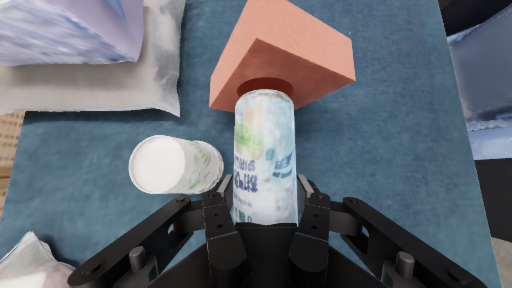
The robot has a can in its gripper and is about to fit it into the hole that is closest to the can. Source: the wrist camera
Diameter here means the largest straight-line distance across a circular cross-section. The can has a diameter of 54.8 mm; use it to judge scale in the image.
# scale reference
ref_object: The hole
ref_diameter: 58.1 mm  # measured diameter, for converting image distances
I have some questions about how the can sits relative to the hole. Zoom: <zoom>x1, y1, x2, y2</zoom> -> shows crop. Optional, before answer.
<zoom>120, 0, 380, 260</zoom>
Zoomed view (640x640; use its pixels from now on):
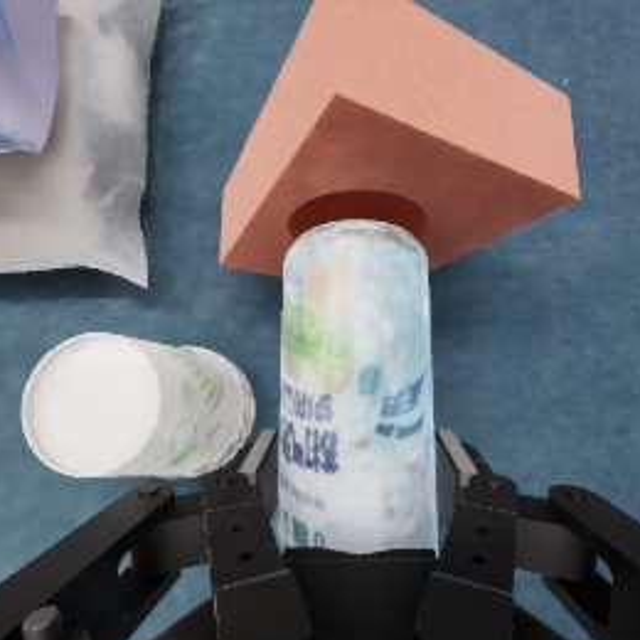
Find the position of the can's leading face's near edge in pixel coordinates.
(354,218)
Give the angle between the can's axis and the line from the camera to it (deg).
66
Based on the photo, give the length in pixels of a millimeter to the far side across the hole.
1.1
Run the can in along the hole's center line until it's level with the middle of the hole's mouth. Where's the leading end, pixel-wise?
(355,219)
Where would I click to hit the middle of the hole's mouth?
(357,229)
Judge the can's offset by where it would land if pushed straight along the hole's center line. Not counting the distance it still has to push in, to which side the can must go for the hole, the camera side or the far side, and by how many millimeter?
To the far side, 8.7 mm.
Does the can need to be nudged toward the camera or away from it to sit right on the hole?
Away from it
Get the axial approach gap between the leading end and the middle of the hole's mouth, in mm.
12.6
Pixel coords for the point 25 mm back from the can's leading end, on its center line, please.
(355,311)
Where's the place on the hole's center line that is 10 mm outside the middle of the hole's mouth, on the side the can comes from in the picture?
(357,252)
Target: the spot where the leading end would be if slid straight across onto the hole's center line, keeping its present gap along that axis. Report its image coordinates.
(357,257)
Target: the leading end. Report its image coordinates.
(355,249)
